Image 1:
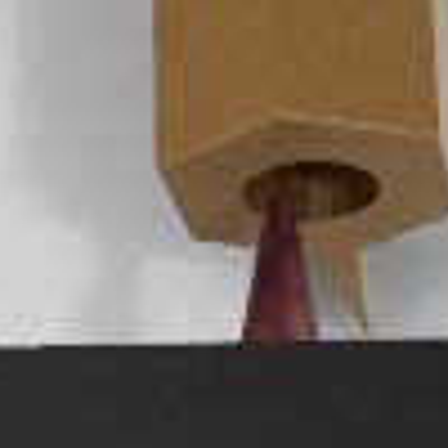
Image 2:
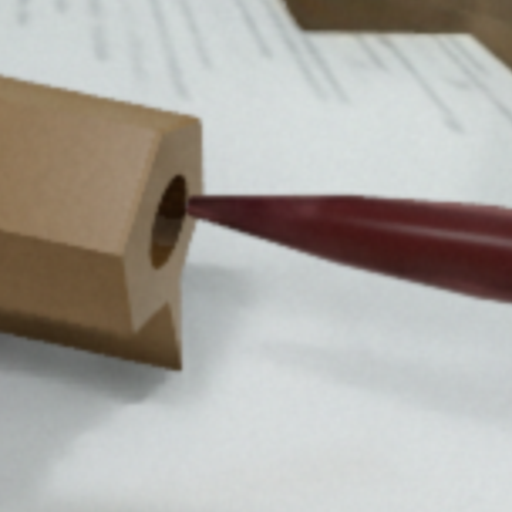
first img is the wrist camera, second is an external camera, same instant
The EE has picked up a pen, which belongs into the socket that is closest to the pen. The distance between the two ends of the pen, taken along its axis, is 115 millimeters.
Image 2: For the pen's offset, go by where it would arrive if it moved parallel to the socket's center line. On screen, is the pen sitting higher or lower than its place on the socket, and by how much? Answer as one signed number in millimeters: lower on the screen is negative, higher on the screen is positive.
+2.0 mm
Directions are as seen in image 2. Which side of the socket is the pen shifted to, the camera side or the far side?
The camera side, 4.6 mm.
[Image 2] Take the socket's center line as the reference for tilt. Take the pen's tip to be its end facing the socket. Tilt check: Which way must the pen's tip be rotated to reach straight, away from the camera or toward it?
The tip must be rotated 3.8° toward the camera.
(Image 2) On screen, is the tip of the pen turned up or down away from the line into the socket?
down
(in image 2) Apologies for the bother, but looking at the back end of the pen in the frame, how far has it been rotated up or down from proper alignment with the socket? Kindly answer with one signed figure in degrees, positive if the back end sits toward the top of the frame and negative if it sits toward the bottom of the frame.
+3.1°
